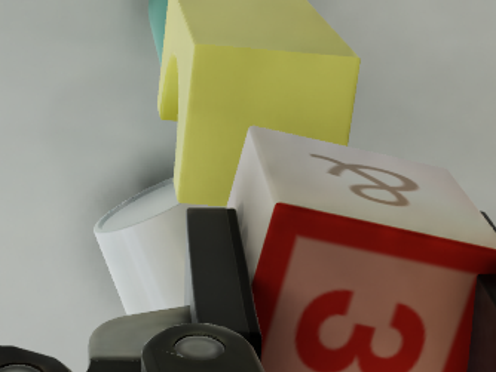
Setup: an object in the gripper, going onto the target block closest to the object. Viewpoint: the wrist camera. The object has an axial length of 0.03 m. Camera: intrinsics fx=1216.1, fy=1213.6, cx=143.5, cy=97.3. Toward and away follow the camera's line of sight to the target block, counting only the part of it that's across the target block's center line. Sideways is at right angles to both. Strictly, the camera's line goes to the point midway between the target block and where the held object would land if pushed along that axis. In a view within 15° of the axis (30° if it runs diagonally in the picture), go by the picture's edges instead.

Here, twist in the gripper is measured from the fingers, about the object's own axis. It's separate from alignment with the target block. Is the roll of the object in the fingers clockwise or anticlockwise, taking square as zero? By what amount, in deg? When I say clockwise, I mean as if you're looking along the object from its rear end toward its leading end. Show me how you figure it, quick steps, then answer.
Across its leading end, its midline runs from (222, 218) to (418, 260)
Square in the fingers, that would run from (219, 239) to (422, 240)
So it's rolled about 13° clockwise
Answer: 13° clockwise

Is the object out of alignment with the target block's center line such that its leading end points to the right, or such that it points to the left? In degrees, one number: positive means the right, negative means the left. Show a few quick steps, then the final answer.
Leading end at (321, 239)
30 mm back along its center line: (360, 337)
If it were straight, that would be at (366, 332)
The difference has a component of 7.5 px to the left
At about 8.13 px/mm, that's 7.5 / 8.13 = 0.9 mm
Its rear end leans asin(0.9 / 30) = 2° that way, so its leading end points to the right
Answer: 2

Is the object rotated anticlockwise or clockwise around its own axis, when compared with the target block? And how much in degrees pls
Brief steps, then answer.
Across its leading end, its midline runs from (222, 218) to (418, 260)
Matched to the target block, that would run from (219, 231) to (421, 248)
So it's rolled about 8° clockwise
Answer: 8° clockwise

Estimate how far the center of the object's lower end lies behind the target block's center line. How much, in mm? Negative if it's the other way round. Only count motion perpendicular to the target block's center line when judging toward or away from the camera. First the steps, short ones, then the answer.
Leading end at (321, 239), target block at (268, 131)
Gap along the axis ≈ 33.0 mm
Pushed straight on, it lands at (285, 166)
Its miss has a component of 39.5 px away from the viewer
Scale that way ≈ 5.46 px/mm
Offset = 39.5 / 5.46 = 7.2 mm
Answer: 7.2

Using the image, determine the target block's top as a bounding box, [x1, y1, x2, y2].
[175, 42, 363, 216]

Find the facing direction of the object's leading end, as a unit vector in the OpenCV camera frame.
[-0.02, -0.29, 0.96]

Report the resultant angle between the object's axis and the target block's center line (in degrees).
2
